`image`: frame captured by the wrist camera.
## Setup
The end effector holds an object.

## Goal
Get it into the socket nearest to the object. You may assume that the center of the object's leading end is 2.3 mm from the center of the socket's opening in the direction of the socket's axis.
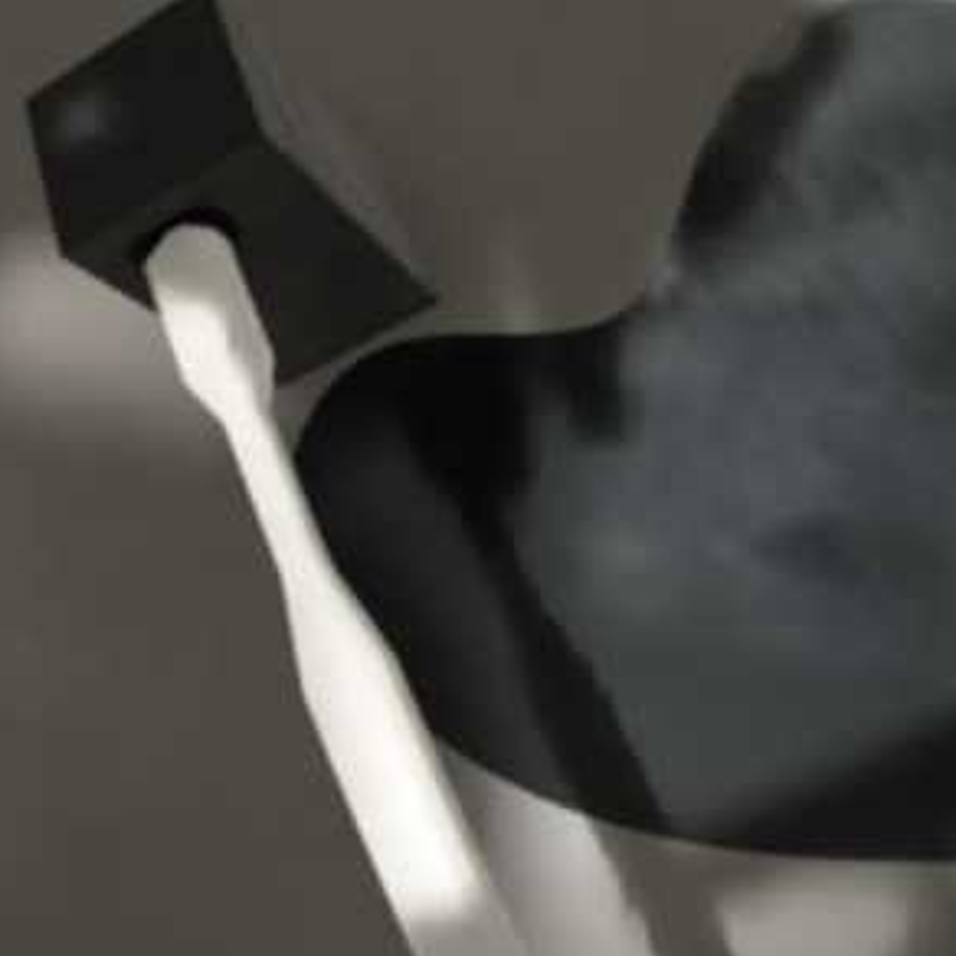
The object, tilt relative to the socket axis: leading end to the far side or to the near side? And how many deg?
Far side, 2°

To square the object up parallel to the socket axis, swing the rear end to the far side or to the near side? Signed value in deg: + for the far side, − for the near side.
2

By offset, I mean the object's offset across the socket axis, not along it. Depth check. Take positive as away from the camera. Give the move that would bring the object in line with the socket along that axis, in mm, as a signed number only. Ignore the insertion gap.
+5.6

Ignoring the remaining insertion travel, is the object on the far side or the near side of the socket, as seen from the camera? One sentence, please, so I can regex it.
It is on the near side.

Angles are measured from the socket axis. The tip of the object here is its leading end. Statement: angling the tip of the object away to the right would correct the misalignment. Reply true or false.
true

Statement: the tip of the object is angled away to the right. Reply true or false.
false

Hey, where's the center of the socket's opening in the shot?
(184, 243)

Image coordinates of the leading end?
(180, 236)

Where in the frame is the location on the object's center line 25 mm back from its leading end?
(231, 375)

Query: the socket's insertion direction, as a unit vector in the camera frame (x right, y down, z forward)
[-0.37, -0.86, 0.36]

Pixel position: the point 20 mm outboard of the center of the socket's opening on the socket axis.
(219, 353)

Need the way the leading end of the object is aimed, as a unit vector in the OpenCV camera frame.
[-0.40, -0.83, 0.38]

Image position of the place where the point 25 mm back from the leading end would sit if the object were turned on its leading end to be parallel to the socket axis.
(226, 380)

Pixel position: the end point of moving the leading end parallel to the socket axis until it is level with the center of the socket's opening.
(176, 223)
